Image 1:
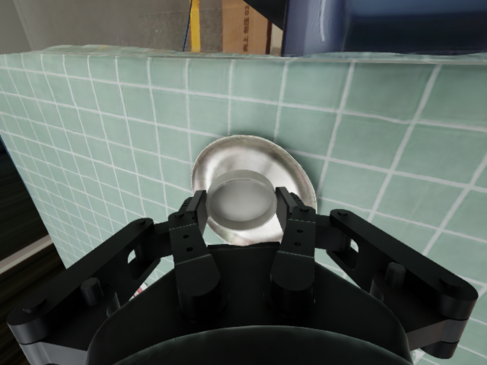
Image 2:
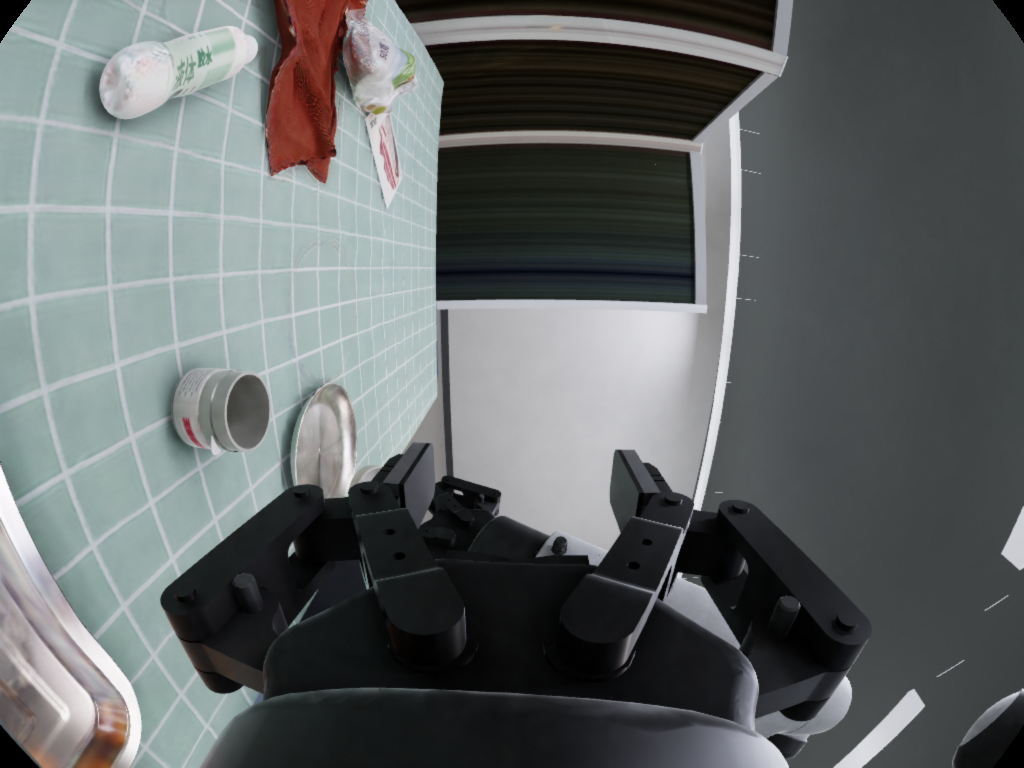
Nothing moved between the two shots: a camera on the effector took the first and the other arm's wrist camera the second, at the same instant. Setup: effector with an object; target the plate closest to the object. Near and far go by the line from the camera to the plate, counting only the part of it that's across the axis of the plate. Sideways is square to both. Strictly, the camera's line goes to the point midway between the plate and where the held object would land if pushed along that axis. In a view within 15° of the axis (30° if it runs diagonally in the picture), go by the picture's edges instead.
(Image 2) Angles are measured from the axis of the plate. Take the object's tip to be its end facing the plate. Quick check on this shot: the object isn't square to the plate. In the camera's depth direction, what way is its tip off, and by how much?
Away from the camera, 28°
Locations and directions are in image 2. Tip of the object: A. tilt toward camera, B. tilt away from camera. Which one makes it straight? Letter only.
A
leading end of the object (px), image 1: (241, 197)
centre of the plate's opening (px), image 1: (246, 200)
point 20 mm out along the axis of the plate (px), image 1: (237, 210)
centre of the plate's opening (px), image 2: (330, 454)
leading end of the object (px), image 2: (369, 491)
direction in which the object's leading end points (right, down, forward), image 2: [-0.86, -0.01, 0.51]
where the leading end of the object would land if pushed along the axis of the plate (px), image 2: (329, 487)
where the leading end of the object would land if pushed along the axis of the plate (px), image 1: (260, 176)
